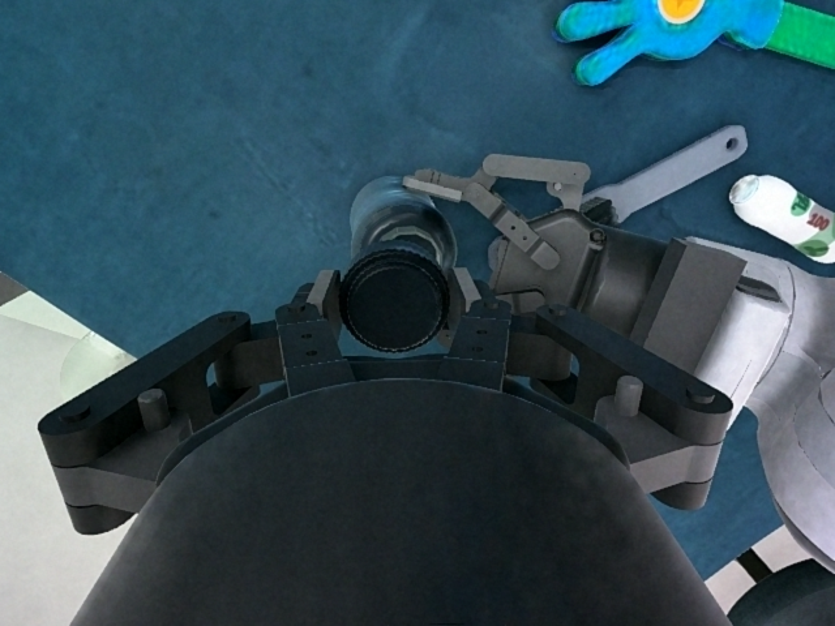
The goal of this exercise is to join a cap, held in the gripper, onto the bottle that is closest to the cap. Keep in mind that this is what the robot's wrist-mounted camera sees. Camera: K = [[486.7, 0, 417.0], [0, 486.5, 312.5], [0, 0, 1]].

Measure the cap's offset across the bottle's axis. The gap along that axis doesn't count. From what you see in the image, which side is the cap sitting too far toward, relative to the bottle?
The left

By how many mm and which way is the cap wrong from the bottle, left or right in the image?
9 mm left

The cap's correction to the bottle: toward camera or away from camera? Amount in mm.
Away from camera, 10 mm.

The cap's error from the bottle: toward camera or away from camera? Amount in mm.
Toward camera, 10 mm.

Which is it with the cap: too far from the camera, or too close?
Too close to the camera, 10 mm.

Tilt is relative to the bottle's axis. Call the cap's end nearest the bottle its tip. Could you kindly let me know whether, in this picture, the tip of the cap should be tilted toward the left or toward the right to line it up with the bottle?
The tip should be tilted toward the left.

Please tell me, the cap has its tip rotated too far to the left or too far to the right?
Too far to the right.
